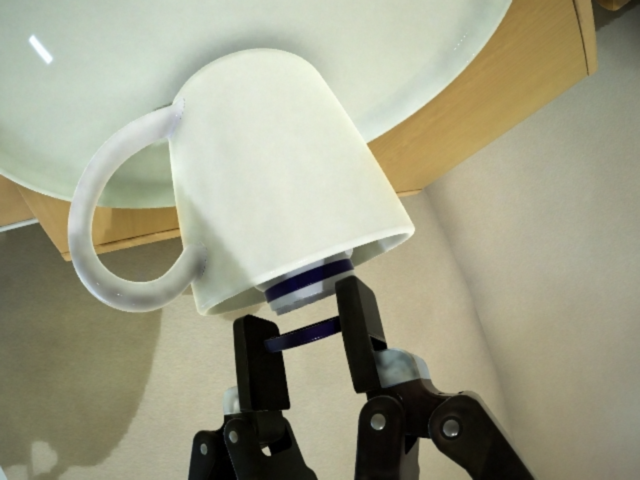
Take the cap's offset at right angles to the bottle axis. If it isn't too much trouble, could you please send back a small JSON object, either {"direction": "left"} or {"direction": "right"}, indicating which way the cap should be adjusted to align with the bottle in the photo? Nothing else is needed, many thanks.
{"direction": "right"}

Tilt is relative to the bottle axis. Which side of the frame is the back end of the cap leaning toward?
Left

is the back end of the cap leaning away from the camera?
no

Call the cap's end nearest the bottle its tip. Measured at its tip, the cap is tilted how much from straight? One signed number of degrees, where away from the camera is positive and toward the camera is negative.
+2°
